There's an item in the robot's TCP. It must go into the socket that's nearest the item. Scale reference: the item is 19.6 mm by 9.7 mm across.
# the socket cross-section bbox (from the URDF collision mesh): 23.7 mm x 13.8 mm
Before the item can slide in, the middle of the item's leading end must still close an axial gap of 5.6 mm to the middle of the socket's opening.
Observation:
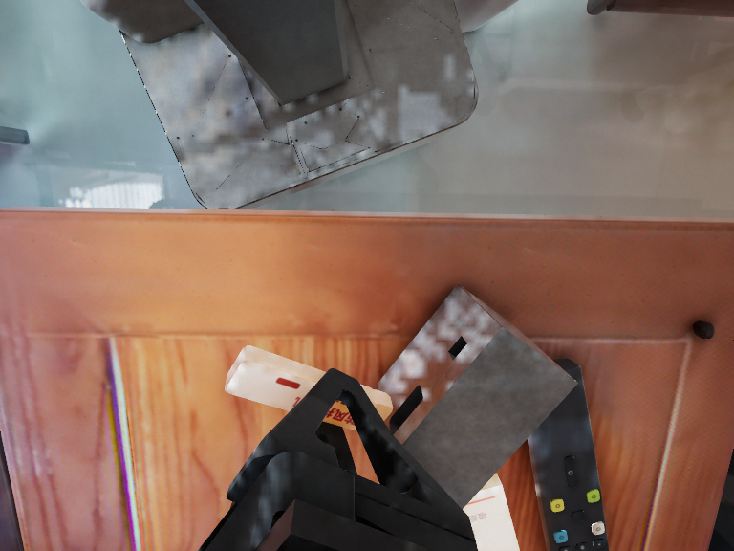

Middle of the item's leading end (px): x=382, y=415
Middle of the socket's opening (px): x=405, y=409
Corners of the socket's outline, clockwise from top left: x=419, y=383, x=424, y=398, x=391, y=437, x=388, y=420
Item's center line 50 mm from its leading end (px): x=285, y=383
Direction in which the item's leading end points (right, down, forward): [0.83, 0.40, 0.39]
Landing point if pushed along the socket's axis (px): x=391, y=421

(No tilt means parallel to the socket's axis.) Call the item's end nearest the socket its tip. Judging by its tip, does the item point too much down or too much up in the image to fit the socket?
up

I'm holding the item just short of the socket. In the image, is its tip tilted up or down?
Up

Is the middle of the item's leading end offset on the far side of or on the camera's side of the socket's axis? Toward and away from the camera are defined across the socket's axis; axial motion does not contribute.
Far side

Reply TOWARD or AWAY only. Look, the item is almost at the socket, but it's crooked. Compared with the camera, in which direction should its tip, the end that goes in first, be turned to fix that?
TOWARD

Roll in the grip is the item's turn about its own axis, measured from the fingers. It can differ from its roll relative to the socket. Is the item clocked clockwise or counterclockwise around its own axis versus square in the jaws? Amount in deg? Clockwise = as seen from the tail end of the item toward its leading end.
0 degrees

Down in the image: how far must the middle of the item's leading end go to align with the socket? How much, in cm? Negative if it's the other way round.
-0.79
